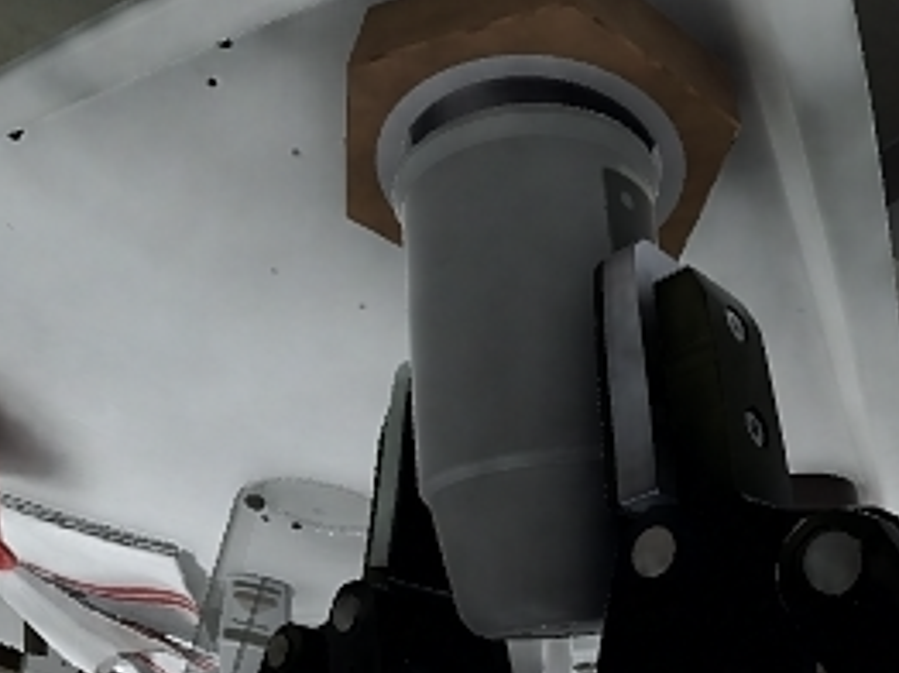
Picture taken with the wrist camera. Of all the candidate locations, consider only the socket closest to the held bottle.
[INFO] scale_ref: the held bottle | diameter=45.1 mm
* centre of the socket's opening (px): (529, 178)
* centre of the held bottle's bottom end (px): (525, 190)
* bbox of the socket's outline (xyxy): [399, 76, 661, 259]
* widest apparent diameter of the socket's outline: 262 px
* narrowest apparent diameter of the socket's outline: 182 px
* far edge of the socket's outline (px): (525, 259)
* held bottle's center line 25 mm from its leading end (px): (537, 319)
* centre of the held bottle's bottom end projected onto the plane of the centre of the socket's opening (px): (526, 174)

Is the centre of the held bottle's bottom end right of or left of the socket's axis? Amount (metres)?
0.0006 m left

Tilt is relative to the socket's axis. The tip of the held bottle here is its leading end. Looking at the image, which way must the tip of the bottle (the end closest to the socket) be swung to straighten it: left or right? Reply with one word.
right

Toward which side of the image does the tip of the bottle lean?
Left

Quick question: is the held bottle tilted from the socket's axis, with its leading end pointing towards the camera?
yes

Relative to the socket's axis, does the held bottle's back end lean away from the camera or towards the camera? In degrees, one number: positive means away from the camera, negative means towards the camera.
+6
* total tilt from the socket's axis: 9 degrees
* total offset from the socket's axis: 0.0011 m
